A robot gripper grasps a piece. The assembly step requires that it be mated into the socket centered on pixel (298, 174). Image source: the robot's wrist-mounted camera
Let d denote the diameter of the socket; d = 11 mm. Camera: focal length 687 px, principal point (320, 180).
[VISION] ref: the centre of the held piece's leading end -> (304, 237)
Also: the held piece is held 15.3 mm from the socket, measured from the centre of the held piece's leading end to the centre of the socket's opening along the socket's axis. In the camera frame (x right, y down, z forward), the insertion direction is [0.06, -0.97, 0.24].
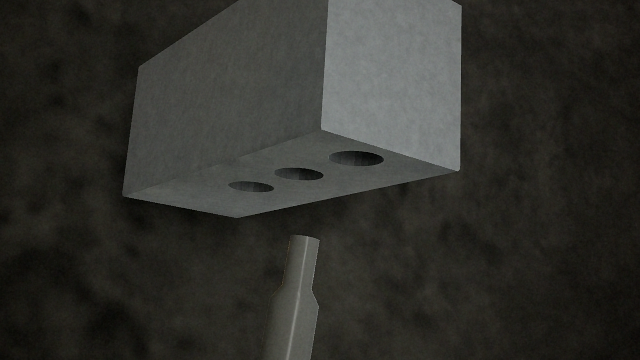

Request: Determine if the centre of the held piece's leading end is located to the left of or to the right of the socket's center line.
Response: Right
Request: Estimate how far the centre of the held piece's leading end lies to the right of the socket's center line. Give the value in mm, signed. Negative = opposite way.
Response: 2
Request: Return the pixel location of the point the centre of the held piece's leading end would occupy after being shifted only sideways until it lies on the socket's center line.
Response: (293, 242)
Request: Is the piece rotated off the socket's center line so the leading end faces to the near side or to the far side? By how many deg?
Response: Near side, 2°
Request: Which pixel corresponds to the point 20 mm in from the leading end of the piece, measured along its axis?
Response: (288, 337)
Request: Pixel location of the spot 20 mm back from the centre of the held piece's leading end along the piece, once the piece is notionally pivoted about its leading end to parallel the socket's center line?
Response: (298, 338)
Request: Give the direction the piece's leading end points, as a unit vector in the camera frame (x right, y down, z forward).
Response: [0.16, -0.96, 0.22]
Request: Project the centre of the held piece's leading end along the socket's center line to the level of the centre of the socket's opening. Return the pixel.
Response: (309, 165)
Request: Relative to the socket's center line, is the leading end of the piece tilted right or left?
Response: Right
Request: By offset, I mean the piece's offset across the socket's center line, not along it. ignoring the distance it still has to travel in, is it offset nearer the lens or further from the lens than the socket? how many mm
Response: nearer the lens, 8 mm
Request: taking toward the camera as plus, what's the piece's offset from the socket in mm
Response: +8 mm
